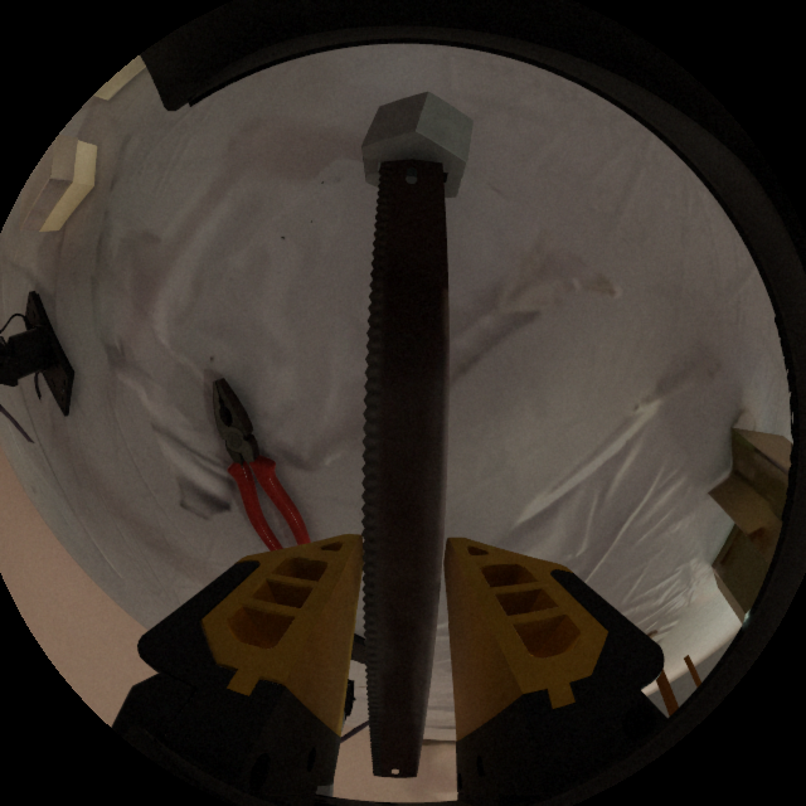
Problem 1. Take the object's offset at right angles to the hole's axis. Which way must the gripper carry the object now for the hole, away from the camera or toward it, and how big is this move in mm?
Away from the camera, 9 mm.
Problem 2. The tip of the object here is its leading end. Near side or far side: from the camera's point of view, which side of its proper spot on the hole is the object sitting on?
Near side
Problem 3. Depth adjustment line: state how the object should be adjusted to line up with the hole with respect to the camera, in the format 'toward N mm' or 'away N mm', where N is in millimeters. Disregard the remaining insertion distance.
away 9 mm
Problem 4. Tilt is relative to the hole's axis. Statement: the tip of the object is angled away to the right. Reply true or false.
false
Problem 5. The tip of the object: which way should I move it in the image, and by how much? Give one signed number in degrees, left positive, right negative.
-9°
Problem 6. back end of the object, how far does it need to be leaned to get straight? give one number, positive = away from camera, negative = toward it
+5°
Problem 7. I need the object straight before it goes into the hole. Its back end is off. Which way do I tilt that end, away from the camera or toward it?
Away from the camera.
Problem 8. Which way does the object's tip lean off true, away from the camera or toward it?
Away
